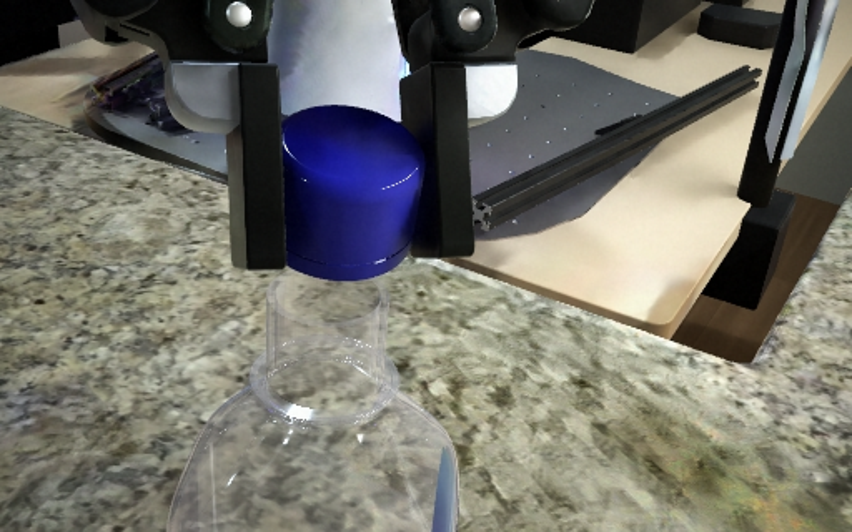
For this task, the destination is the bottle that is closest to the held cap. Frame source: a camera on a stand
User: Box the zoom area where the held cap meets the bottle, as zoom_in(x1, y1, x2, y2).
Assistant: zoom_in(180, 60, 460, 340)
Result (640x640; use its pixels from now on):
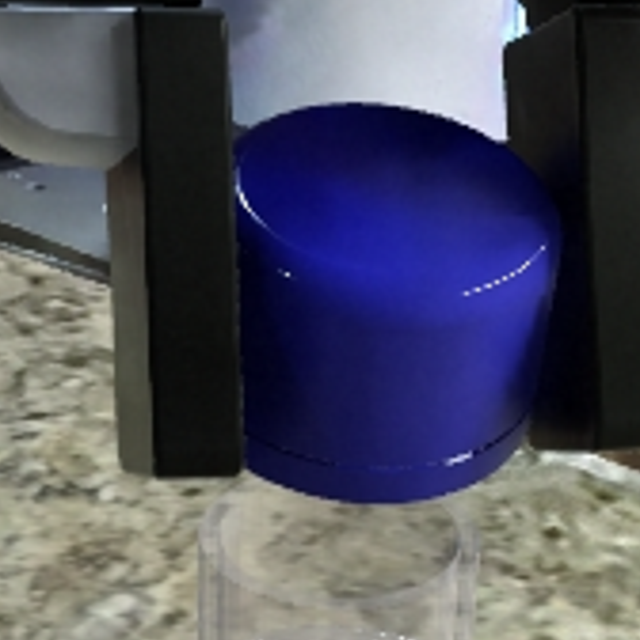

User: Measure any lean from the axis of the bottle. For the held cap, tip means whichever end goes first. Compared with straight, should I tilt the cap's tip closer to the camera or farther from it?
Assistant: Closer to the camera.

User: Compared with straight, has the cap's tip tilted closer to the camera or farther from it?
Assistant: Farther from the camera.

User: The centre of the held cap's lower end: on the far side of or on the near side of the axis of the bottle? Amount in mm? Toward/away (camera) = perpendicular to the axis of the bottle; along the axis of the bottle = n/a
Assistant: 5 mm to the far side

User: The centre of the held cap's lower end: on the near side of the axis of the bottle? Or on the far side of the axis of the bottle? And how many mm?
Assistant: 5 mm to the far side
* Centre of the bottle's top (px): [340, 533]
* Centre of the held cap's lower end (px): [358, 390]
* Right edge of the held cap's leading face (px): [531, 407]
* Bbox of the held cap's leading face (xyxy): [182, 285, 530, 507]
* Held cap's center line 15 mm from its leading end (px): [377, 255]
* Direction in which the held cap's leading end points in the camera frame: [-0.16, 0.75, 0.64]
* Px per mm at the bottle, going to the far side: 5.7

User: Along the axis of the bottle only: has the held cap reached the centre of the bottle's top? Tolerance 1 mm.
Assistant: No
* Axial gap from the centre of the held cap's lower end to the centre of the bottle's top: 12 mm
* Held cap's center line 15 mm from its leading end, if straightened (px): [365, 236]
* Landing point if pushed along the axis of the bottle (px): [353, 508]
